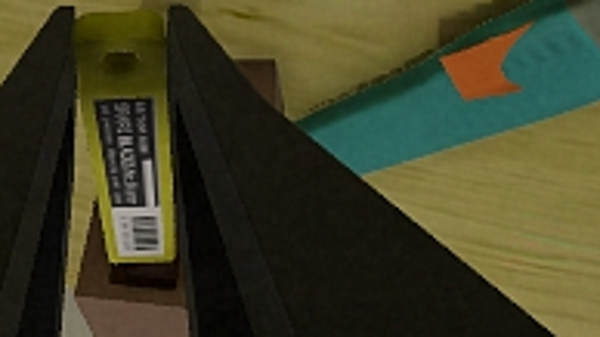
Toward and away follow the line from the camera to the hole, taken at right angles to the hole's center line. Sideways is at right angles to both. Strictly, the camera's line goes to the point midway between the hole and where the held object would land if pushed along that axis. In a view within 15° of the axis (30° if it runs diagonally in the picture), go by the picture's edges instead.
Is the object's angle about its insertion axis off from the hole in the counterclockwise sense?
Yes.

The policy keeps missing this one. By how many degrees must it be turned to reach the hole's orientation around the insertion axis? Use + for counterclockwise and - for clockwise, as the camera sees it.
-11.0°

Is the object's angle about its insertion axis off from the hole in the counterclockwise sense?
Yes.

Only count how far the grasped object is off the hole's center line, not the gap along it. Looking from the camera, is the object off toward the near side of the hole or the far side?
Far side

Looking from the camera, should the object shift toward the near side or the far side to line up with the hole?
Near side

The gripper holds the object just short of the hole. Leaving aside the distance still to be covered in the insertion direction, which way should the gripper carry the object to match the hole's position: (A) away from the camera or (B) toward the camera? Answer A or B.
B

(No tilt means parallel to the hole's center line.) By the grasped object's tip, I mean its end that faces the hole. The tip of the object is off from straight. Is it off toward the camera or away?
away

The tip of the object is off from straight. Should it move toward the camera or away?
toward

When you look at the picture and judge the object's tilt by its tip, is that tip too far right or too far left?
The tip is too far left.

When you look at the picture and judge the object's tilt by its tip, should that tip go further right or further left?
The tip should go further right.
